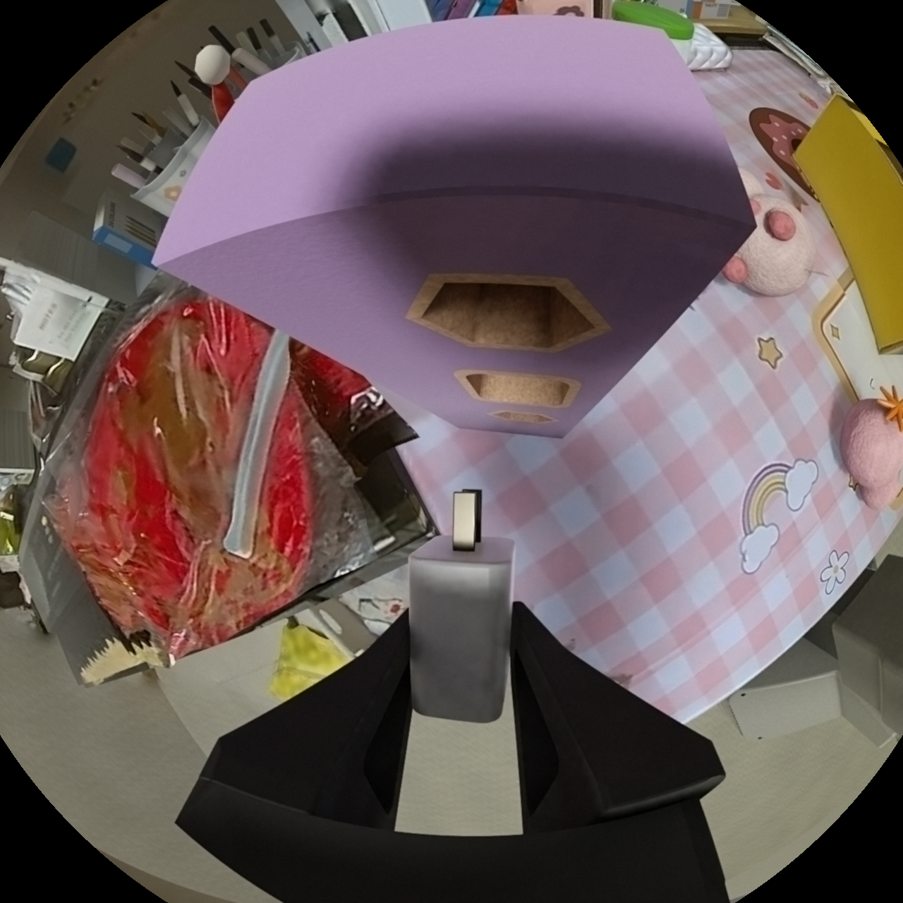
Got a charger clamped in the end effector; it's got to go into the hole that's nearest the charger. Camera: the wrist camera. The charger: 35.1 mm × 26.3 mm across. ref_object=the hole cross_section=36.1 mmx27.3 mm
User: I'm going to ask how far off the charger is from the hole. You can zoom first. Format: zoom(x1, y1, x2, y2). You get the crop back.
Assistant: zoom(200, 220, 700, 720)
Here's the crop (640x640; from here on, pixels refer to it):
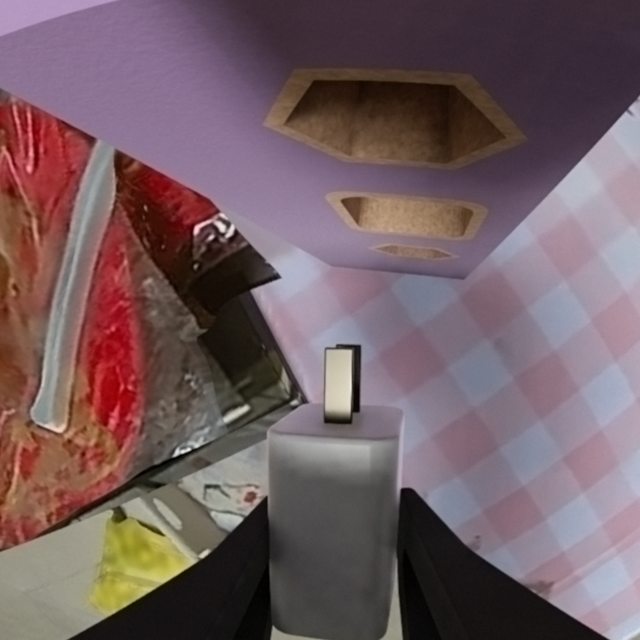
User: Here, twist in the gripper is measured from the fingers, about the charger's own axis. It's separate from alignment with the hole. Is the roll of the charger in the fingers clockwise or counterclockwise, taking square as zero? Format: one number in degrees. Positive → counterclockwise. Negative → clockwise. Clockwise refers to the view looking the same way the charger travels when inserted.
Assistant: 9
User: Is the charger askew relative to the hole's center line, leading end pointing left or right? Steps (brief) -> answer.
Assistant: Leading end at (344, 345)
50 mm back along its center line: (339, 553)
If it were straight, that would be at (318, 550)
The difference has a component of 21.5 px right
At about 4.21 px/mm, that's 21.5 / 4.21 = 5.1 mm
Its rear end leans asin(5.1 / 50) = 6° that way, so its leading end points left
So: Left
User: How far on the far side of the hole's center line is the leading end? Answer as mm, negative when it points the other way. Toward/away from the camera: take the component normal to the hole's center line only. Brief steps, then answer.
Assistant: Leading end at (344, 345), hole at (408, 219)
Gap along the axis ≈ 29.8 mm
Pushed straight in, it lands at (359, 211)
Its miss has a component of 3.4 px closer to the camera
Scale that way ≈ 0.92 px/mm
Offset = 3.4 / 0.92 = 3.7 mm
So: -3.7
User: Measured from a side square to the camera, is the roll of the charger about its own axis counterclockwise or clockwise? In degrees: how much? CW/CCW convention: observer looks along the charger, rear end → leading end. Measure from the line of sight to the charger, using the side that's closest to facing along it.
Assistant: Counterclockwise, 9°
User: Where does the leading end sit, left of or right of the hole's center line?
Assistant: Left
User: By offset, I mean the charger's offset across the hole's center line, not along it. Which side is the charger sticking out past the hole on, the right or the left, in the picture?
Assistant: left
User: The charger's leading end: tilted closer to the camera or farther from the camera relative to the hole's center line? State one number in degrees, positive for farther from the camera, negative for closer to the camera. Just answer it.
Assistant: 1
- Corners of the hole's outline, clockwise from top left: (335, 195), (476, 206), (461, 238), (360, 229)
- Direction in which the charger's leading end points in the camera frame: [0.01, -1.00, 0.05]
